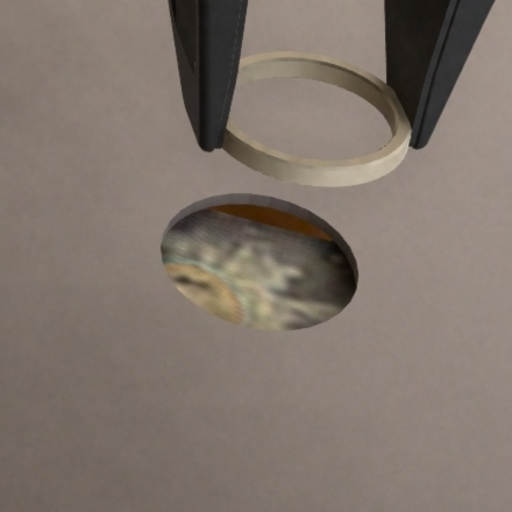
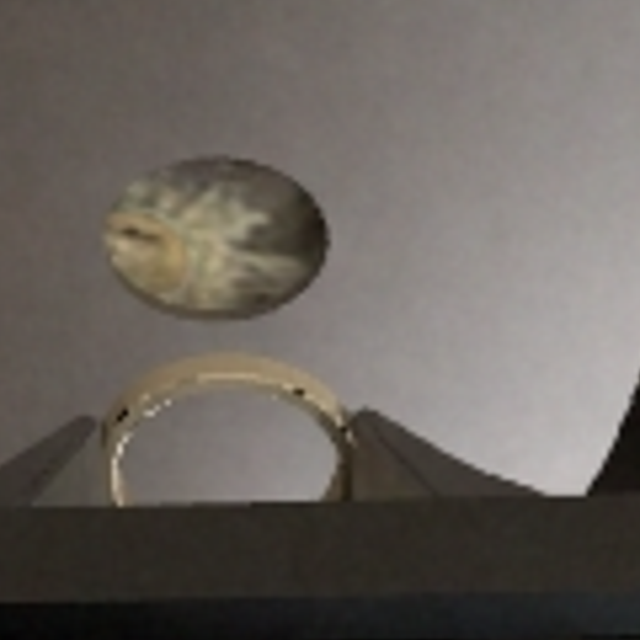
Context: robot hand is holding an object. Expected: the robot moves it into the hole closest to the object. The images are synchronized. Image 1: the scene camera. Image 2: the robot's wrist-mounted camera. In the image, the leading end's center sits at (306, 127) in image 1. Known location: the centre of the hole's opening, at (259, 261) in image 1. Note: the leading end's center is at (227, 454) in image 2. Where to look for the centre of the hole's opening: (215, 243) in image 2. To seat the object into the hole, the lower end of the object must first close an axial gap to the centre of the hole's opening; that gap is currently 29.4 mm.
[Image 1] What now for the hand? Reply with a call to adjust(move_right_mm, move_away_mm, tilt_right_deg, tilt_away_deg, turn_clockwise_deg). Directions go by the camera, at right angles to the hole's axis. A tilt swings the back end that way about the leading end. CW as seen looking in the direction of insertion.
adjust(-1.8, 2.2, 2, -6, 0)
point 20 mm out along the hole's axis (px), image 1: (284, 162)
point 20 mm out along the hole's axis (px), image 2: (218, 369)
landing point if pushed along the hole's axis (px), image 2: (222, 257)
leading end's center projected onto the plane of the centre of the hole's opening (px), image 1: (268, 273)
